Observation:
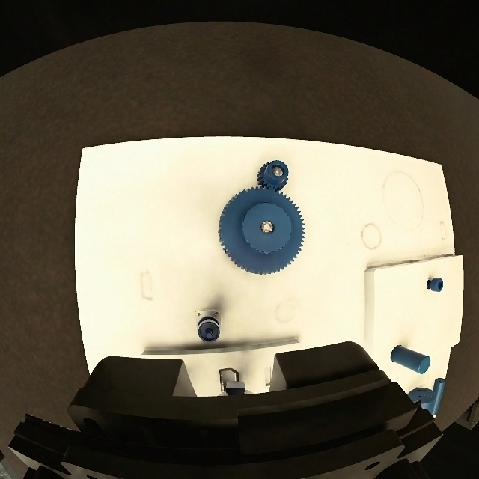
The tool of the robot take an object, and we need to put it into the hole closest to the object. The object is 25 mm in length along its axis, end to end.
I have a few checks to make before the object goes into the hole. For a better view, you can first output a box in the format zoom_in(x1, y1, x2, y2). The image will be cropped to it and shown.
zoom_in(170, 330, 270, 430)
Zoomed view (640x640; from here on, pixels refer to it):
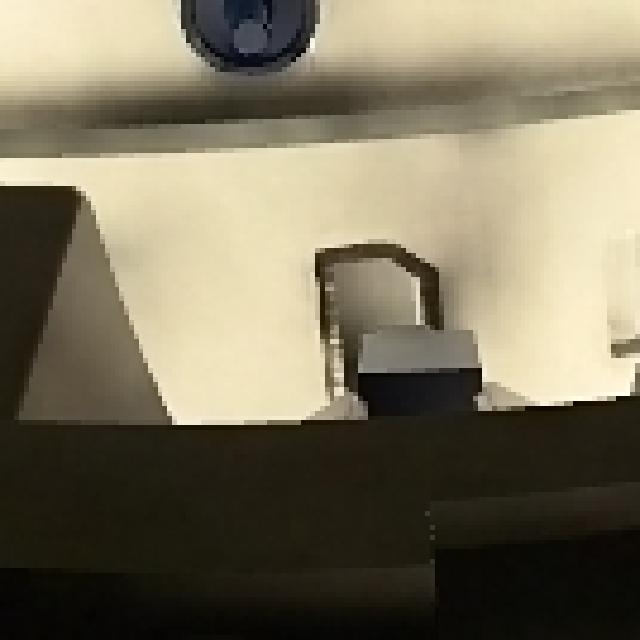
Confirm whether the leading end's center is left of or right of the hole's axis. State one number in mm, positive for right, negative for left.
+2.6
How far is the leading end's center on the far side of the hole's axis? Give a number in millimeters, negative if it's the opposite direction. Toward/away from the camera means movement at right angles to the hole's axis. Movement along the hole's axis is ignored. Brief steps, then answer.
Leading end at [421, 396], hole at [381, 327]
Gap along the axis ≈ 7.7 mm
Pushed straight in, it lands at [413, 363]
Its miss has a component of 42.4 px away from the camera
Scale that way ≈ 7.23 px/mm
Offset = 42.4 / 7.23 = 5.9 mm
So: +5.9
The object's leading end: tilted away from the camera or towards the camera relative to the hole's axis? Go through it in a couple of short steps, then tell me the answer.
If it were straight, the object would be seen about 32° from end-on
It's seen about 17° from end-on
Its rear end leans 32 - 17 = 15° towards the camera, so its leading end points away from the camera
So: Away
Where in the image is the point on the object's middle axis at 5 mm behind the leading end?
[422, 409]
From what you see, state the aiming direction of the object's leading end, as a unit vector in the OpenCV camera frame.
[-0.03, 0.33, 0.94]
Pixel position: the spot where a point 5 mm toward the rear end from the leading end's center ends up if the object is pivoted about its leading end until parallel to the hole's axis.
[427, 418]
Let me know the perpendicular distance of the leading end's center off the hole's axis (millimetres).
6.4 mm
